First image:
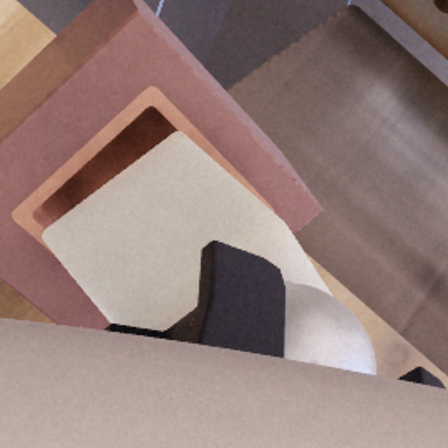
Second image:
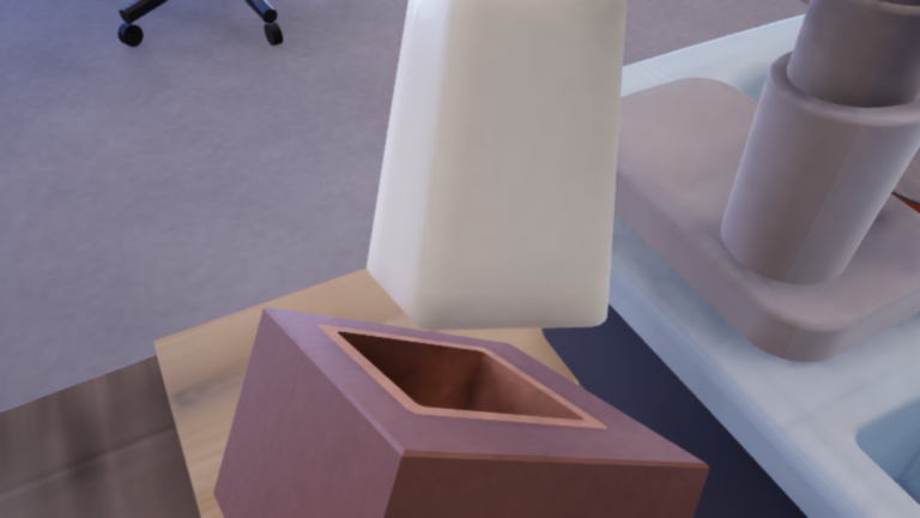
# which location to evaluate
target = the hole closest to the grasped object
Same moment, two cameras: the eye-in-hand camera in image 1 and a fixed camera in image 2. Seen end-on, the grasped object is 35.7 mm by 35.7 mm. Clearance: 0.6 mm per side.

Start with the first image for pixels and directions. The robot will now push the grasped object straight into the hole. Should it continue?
Not yet. Swing the grasped object's back end 11° to the left and 6° away from the viewer, pivoting on its leading end. Turn it 10° anticlockwise, as seen from its back end. Then slide it straight in.

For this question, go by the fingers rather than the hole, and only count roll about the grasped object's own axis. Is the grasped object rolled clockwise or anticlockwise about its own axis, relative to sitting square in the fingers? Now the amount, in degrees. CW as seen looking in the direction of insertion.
clockwise, 18°

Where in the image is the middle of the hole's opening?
(146, 214)

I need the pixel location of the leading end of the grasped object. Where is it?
(155, 243)

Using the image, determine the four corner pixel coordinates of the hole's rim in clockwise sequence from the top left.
(29, 215), (151, 102), (258, 212), (143, 313)

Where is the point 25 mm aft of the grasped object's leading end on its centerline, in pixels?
(193, 281)

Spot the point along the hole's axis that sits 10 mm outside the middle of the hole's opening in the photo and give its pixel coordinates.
(152, 232)

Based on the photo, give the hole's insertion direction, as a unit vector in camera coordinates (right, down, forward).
[-0.20, -0.43, 0.88]

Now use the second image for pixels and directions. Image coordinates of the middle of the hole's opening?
(456, 374)

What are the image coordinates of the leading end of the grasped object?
(478, 301)

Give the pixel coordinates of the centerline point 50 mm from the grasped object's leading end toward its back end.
(509, 27)

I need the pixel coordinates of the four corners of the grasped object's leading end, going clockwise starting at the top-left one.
(365, 275), (521, 276), (607, 330), (418, 334)

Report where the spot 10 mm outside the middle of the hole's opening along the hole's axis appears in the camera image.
(471, 324)

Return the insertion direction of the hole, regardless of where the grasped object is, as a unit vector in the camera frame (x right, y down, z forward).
[-0.28, 0.95, 0.11]

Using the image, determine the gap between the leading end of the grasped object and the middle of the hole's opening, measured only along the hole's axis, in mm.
14.7 mm

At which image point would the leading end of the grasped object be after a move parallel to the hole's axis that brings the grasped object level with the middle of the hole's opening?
(456, 373)

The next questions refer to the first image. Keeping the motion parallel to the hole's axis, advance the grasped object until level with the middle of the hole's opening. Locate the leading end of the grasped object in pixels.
(147, 214)

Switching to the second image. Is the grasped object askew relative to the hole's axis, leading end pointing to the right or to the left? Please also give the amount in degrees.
right, 10°

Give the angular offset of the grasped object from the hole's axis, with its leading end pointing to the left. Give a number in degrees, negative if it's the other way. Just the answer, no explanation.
-10
